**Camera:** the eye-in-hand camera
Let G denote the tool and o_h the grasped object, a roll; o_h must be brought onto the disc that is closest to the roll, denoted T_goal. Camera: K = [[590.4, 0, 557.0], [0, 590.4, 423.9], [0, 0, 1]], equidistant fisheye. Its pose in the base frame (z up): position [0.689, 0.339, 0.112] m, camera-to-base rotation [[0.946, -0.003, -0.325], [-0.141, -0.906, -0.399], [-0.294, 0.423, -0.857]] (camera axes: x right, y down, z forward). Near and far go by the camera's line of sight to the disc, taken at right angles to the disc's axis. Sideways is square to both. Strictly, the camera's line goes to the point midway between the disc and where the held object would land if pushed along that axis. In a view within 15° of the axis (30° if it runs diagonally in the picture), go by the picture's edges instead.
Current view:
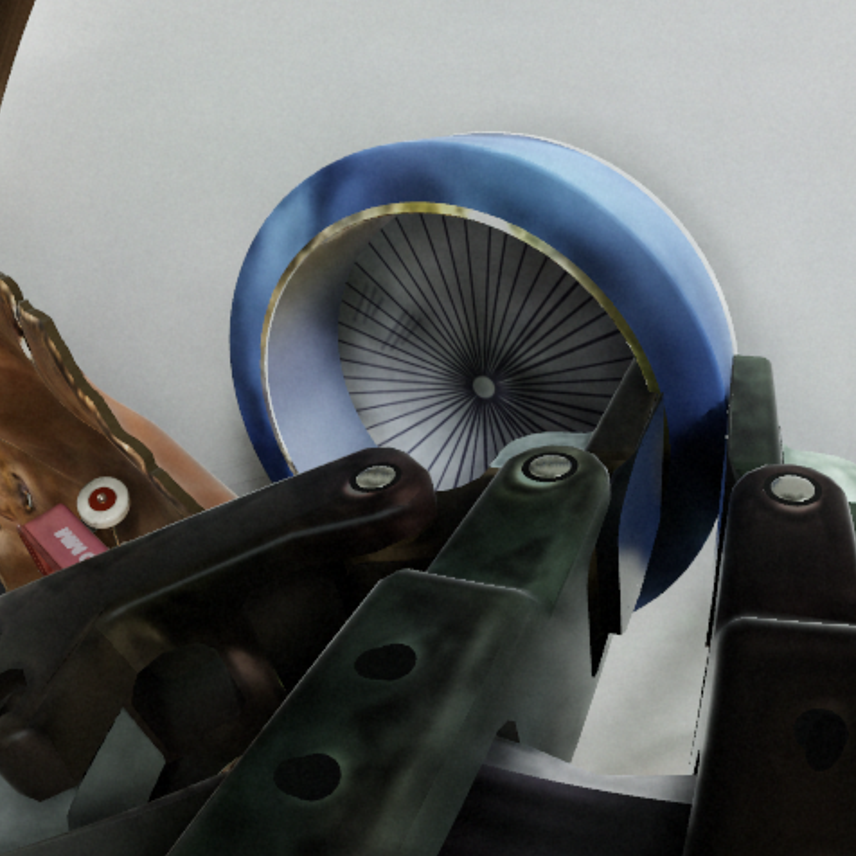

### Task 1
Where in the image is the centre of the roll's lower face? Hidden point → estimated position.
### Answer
[489, 378]
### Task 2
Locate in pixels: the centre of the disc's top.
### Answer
[482, 388]
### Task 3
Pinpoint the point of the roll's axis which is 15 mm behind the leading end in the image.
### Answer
[457, 413]
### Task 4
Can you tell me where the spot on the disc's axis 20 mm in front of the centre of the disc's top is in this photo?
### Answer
[438, 429]
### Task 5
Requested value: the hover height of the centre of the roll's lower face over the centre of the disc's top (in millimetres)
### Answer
3.3 mm
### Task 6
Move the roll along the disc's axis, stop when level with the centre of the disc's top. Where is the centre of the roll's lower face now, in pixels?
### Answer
[496, 372]
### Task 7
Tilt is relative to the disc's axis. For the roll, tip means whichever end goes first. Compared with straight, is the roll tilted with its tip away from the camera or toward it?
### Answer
It's tilted with its tip toward the camera.
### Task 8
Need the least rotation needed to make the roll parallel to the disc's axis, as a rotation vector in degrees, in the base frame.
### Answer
[-3, 0, 0]
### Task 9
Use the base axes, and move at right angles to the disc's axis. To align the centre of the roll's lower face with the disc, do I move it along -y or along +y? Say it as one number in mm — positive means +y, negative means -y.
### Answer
-3.2
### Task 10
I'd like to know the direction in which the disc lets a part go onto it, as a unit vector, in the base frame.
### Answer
[0.00, 0.00, -1.00]
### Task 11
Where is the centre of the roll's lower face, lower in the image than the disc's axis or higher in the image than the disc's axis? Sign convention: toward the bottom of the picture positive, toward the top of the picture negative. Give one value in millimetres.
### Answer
-0.4
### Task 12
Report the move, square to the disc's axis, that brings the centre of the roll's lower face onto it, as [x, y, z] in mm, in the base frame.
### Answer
[-3.7, -3.2, 0.0]
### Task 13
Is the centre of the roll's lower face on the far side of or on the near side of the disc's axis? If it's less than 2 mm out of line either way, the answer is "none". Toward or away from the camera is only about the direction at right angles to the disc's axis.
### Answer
near side
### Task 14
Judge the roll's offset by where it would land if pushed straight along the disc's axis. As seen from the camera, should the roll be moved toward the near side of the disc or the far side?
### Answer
far
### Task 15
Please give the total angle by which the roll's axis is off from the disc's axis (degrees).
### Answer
3°
